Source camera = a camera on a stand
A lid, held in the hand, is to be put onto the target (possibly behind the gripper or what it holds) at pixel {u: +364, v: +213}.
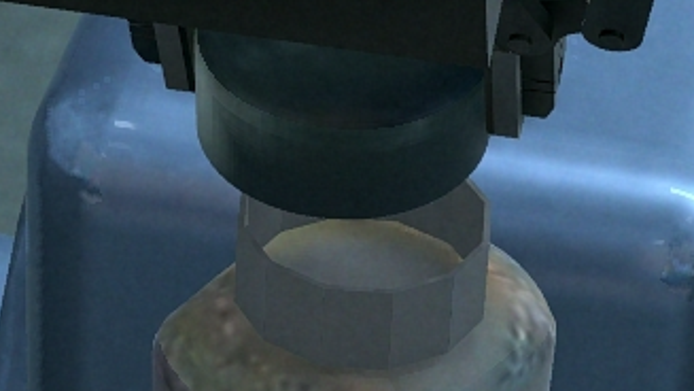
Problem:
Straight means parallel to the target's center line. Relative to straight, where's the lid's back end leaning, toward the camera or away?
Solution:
It's leaning toward the camera.
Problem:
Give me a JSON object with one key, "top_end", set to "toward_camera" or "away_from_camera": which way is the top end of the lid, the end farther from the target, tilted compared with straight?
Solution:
{"top_end": "toward_camera"}
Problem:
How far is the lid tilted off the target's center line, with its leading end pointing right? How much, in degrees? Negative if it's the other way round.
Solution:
+1
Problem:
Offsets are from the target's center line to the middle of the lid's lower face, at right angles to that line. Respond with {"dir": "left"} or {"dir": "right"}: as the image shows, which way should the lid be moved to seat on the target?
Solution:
{"dir": "right"}
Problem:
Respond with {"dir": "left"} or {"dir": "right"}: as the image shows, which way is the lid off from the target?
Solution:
{"dir": "left"}
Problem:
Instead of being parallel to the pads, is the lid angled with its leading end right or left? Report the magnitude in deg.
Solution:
0 deg
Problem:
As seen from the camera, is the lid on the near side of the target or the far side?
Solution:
near
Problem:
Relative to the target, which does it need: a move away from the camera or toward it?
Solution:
away
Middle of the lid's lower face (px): (343, 123)
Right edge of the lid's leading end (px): (490, 129)
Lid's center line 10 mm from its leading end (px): (344, 86)
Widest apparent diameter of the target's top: 254 px
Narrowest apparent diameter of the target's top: 153 px
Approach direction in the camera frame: [-0.07, 0.81, 0.59]
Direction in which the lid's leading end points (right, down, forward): [-0.05, 0.76, 0.65]
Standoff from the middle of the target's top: 30 mm
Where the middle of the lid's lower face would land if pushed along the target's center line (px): (336, 239)
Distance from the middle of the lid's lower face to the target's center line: 11 mm
